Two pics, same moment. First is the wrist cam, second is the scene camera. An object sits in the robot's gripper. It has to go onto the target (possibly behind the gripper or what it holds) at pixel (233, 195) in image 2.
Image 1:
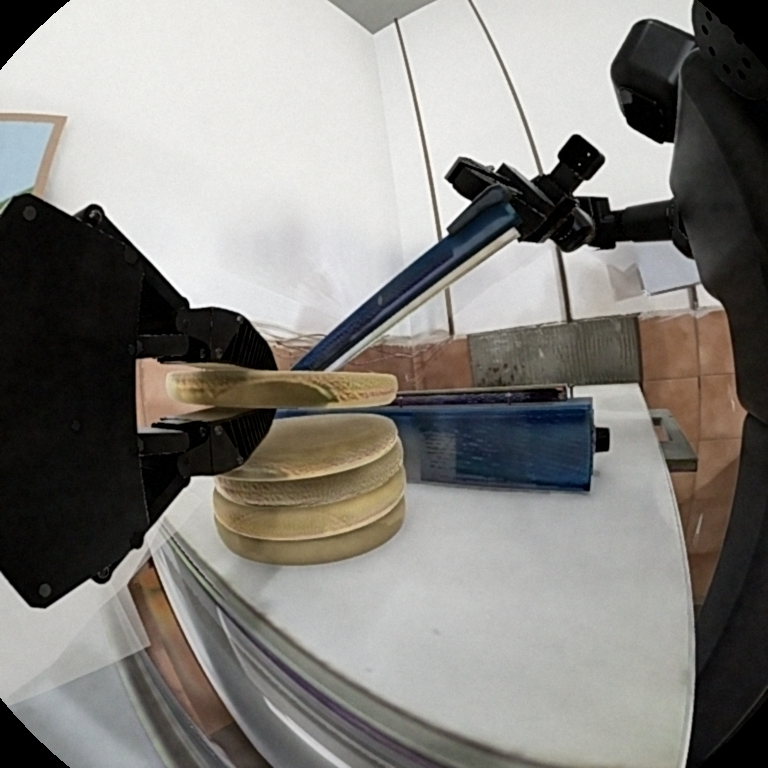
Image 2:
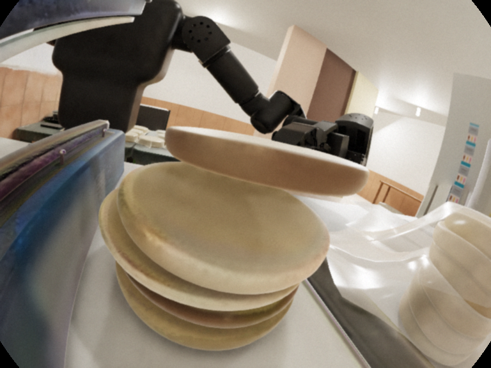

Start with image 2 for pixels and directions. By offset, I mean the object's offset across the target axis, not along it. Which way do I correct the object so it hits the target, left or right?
left

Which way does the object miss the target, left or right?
right

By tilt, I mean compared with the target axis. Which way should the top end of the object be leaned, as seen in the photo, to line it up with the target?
Right

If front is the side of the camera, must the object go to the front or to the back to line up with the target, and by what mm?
To the front, 23 mm.

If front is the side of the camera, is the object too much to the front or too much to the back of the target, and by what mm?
Too much to the back, 23 mm.

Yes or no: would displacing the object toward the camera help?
Yes
